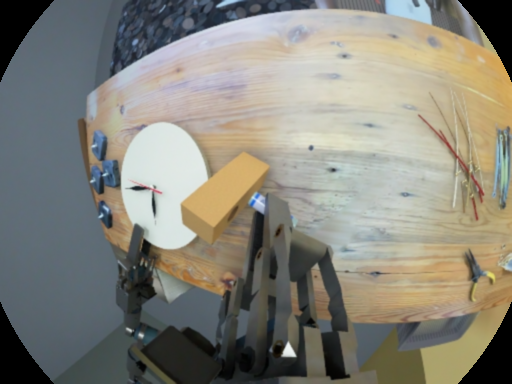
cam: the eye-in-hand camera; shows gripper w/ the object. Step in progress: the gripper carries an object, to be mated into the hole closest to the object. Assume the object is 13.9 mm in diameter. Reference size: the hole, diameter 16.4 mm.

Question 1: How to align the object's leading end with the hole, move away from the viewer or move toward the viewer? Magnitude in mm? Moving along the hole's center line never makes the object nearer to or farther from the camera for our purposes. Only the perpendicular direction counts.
Hard to tell from this view: probably between 10.0 mm toward and 7.0 mm away. A closer look or another angle would help.
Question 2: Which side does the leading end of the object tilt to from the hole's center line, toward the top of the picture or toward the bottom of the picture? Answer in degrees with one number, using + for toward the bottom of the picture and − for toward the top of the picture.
-2
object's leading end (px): (251, 197)
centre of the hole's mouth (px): (233, 213)
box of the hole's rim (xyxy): [227, 206, 237, 221]
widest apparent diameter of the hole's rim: 18 px
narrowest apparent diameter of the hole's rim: 4 px
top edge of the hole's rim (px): (237, 206)
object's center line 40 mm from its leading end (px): (287, 221)
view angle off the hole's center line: 77°
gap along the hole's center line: 6.8 mm
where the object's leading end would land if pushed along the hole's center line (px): (245, 194)
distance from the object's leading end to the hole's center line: 22.2 mm
